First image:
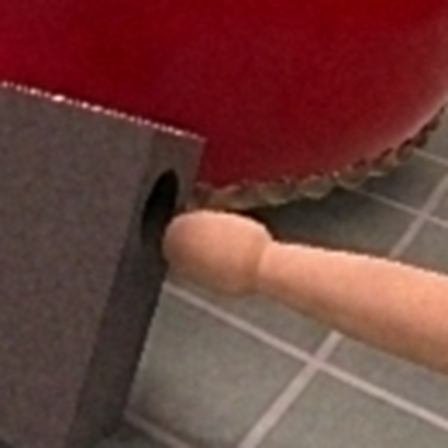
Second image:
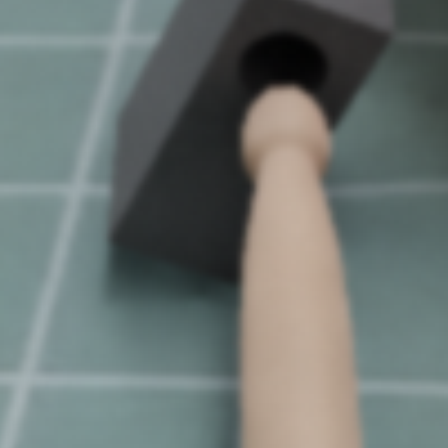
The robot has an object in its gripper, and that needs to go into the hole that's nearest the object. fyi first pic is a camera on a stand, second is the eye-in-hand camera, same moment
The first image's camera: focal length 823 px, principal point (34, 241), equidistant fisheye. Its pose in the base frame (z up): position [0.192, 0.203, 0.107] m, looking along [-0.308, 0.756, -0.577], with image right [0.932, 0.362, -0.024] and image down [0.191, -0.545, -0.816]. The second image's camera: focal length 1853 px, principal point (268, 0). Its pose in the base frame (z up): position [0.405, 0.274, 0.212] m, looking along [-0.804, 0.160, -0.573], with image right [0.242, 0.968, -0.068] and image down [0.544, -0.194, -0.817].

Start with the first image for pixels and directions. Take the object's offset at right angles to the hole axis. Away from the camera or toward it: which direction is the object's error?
Away from the camera.
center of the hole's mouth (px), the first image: (159, 209)
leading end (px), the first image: (168, 236)
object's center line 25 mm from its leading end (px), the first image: (299, 278)
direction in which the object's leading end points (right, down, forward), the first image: [-0.83, -0.28, 0.48]
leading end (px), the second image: (283, 101)
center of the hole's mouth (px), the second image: (283, 69)
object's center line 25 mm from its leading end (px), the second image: (288, 198)
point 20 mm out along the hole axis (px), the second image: (285, 147)
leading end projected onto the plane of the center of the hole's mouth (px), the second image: (283, 92)
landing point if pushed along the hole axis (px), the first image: (157, 232)
